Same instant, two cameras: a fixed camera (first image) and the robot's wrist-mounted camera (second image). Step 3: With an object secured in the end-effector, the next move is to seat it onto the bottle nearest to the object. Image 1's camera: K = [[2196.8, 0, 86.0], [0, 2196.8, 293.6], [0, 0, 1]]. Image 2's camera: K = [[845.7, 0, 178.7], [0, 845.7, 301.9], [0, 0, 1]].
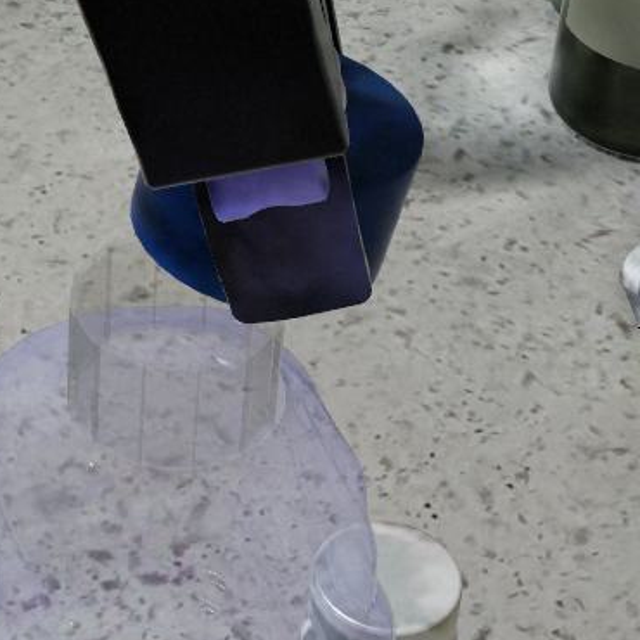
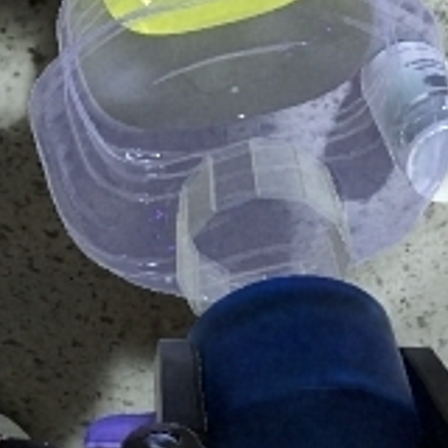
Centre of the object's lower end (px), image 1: (253, 238)
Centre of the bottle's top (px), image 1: (178, 298)
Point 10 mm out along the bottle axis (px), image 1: (181, 251)
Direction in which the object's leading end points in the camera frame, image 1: [-0.21, 0.78, 0.59]
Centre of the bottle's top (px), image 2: (265, 269)
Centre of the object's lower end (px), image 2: (286, 344)
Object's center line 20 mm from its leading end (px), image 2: (301, 427)
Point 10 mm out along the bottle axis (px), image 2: (269, 298)
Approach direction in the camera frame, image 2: [0.00, -0.60, 0.80]
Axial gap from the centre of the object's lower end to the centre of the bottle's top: 9.0 mm
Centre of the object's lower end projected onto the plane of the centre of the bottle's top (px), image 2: (282, 317)
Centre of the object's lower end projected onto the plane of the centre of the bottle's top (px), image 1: (249, 281)
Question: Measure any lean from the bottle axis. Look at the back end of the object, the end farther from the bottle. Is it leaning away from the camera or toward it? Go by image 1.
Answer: Away
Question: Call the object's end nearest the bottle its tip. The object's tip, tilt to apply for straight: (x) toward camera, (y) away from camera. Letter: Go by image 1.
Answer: y
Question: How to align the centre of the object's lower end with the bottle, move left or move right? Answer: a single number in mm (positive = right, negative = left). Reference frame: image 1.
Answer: -11.5
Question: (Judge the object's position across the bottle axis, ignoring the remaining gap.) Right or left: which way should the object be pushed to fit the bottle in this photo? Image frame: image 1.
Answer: It should be pushed to the left.
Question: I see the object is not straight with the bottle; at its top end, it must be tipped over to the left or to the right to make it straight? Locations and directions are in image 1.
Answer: It must be tipped to the left.
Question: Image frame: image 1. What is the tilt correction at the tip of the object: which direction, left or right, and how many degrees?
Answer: Right, 11°
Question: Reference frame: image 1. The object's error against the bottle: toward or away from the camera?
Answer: Away
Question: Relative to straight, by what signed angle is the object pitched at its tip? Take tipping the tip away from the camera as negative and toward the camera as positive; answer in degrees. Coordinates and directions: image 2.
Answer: +11°
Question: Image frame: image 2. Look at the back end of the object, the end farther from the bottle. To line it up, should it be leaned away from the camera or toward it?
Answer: Toward it
